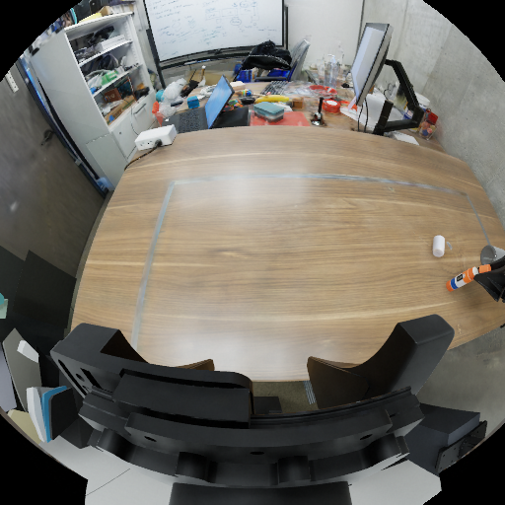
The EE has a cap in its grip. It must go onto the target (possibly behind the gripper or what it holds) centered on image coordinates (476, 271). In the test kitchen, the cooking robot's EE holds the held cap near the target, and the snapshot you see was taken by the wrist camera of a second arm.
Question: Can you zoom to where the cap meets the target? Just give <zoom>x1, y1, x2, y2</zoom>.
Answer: <zoom>405, 230, 505, 330</zoom>
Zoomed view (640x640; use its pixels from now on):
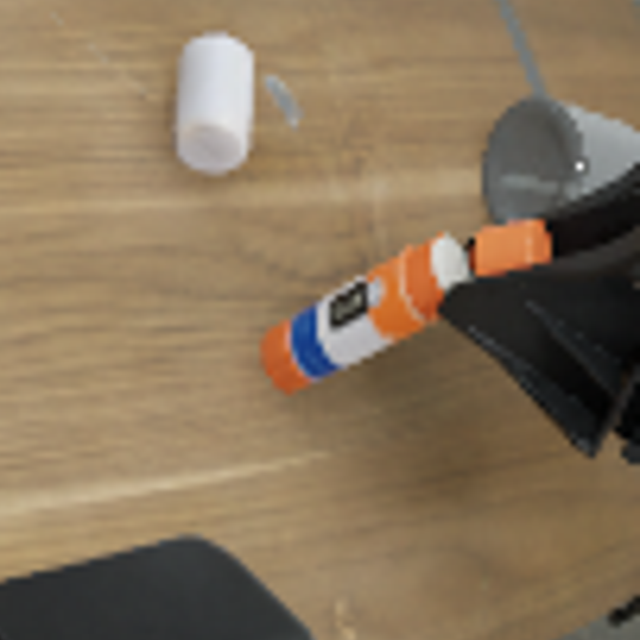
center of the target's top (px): [454, 266]
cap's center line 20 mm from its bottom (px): [533, 262]
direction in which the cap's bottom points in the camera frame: [-0.14, 0.18, 0.97]
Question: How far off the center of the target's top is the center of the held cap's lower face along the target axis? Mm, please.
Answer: Can't tell exactly at this size: probably 2 to 57 mm. A closer look would settle it.
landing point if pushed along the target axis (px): [462, 283]
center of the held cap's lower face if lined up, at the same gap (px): [477, 252]
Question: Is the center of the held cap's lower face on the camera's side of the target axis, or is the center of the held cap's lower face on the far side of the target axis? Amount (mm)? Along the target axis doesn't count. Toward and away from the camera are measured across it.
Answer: Can't tell exactly from this view: probably between 9.0 mm to the camera's side and 11.0 mm to the far side. I'd look again from closer, or from another side.
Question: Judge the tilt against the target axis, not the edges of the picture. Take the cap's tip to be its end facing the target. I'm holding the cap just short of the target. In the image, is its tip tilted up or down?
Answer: Up
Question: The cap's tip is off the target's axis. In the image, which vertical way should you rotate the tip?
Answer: Down
